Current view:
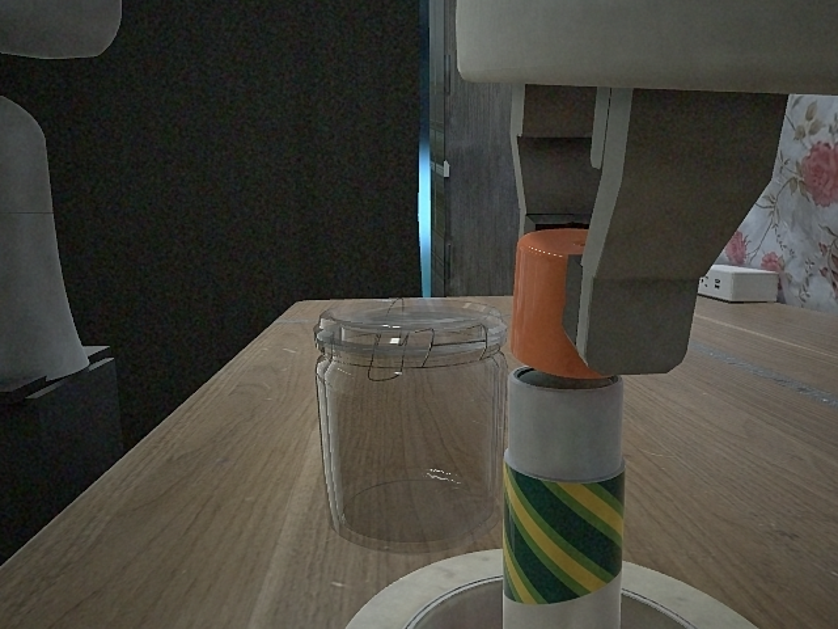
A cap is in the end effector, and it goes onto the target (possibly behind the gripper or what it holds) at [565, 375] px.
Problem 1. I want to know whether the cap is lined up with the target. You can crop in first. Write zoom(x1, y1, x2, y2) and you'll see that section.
zoom(450, 180, 670, 400)
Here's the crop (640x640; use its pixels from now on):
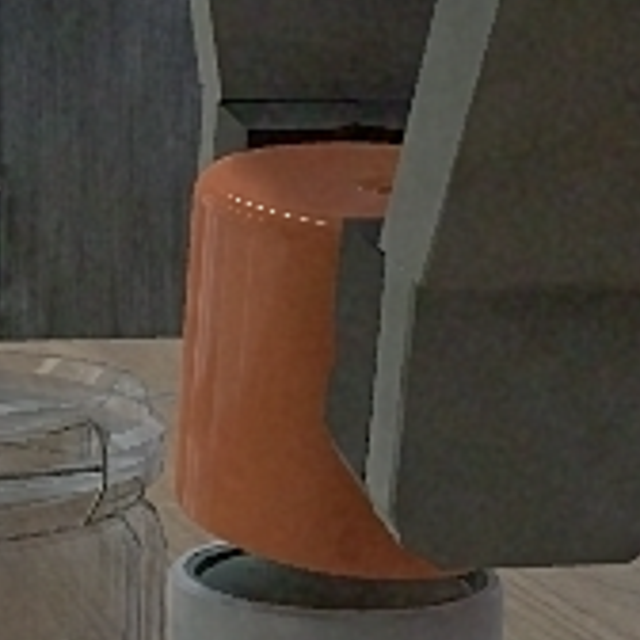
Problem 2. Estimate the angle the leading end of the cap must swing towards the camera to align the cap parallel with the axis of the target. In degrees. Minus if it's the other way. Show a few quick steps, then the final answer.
If it were straight, the cap would be seen about 78° from end-on
It's seen about 67° from end-on
Its back end leans 78 - 67 = 11° closer to the camera, so its leading end points farther from the camera
So: +11
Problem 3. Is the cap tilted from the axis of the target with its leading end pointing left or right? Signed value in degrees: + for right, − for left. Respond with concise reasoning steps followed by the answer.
Leading end at (352, 499)
20 mm back along its center line: (379, 241)
If it were straight, that would be at (358, 231)
The difference has a component of 20.7 px right
At about 14.34 px/mm, that's 20.7 / 14.34 = 1.4 mm
Its back end leans asin(1.4 / 20) = 4° that way, so its leading end points left
So: -4
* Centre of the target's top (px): (333, 570)
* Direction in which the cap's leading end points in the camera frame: [-0.01, 0.93, 0.35]
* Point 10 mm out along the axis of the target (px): (336, 438)
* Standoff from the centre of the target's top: 5.2 mm
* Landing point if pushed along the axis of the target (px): (351, 567)
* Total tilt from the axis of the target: 12°
